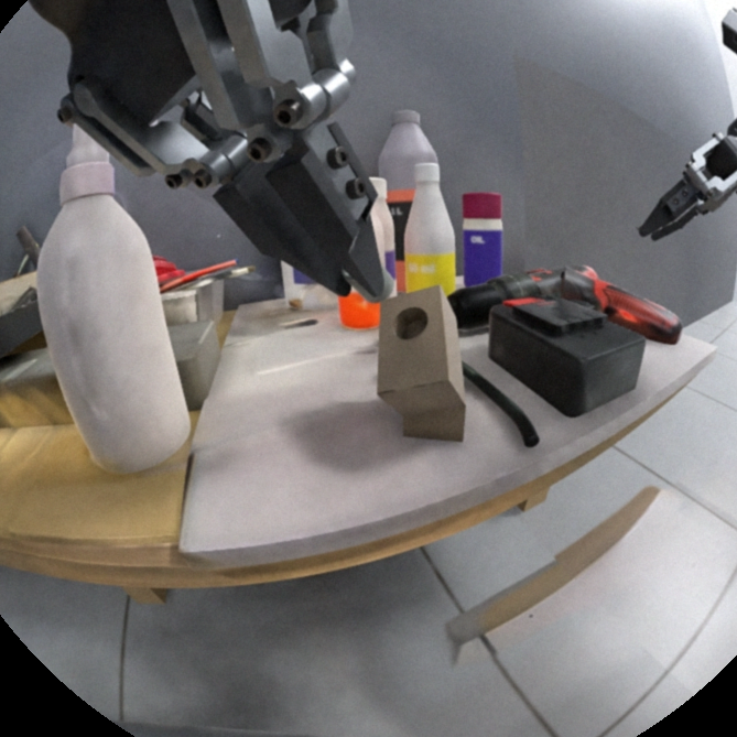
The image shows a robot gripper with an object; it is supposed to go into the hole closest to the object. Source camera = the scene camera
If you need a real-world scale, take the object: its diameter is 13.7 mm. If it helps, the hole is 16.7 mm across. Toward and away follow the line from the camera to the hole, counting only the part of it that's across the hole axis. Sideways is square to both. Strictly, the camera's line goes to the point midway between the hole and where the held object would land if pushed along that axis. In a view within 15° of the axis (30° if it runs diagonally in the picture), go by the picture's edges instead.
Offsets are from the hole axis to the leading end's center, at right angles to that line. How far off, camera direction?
4 mm too far from the camera.

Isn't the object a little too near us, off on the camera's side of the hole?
No

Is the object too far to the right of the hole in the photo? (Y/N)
N
